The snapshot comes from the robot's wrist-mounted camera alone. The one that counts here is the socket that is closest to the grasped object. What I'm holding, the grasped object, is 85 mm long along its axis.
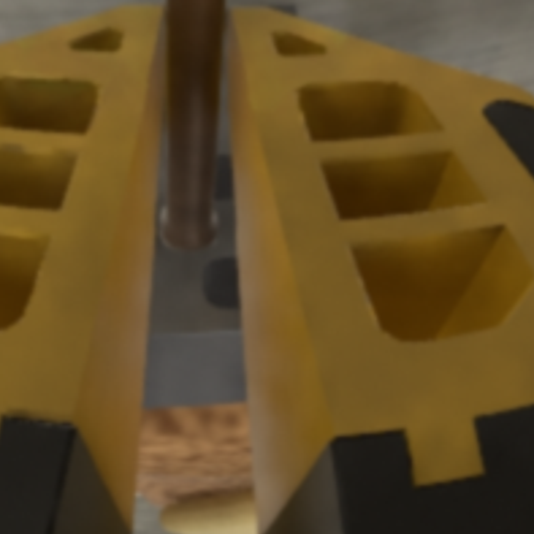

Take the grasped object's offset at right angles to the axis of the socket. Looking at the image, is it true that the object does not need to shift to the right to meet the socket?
No
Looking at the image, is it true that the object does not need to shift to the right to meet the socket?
No
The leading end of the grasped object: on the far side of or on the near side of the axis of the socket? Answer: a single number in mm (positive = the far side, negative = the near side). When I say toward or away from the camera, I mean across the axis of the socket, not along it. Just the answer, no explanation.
-0.5
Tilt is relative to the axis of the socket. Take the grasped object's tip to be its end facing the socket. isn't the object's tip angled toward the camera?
yes
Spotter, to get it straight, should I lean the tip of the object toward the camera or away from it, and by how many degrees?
Away from the camera, 9°
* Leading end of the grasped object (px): (188, 232)
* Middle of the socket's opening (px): (233, 282)
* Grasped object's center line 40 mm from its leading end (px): (194, 40)
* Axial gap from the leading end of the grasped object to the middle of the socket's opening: 20.4 mm
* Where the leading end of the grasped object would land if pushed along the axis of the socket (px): (188, 282)
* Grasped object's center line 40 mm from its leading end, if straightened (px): (190, 77)
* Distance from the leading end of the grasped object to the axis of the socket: 7.4 mm
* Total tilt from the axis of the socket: 9°
